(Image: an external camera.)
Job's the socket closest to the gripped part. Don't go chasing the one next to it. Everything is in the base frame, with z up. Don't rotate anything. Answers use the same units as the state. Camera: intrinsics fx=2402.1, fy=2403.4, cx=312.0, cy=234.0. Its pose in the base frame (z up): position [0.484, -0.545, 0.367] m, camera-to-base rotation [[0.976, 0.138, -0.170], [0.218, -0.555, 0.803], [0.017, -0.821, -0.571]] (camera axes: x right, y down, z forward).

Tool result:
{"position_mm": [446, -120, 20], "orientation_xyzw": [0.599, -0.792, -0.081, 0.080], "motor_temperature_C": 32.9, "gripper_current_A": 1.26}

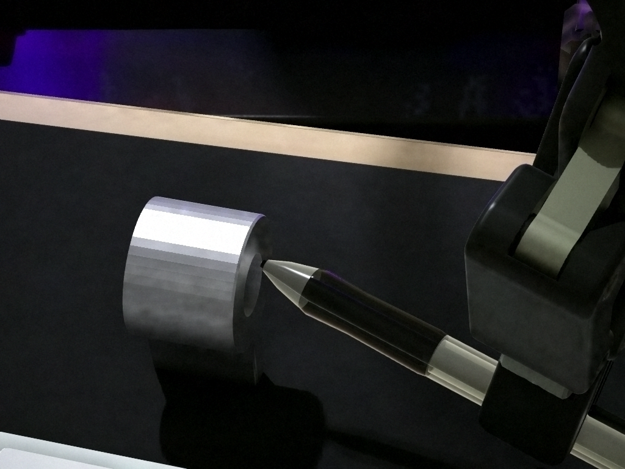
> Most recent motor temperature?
32.9 C

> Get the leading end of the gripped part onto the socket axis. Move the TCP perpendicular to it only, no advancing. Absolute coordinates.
[446, -125, 17]

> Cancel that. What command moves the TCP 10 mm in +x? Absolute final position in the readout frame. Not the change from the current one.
[456, -120, 20]
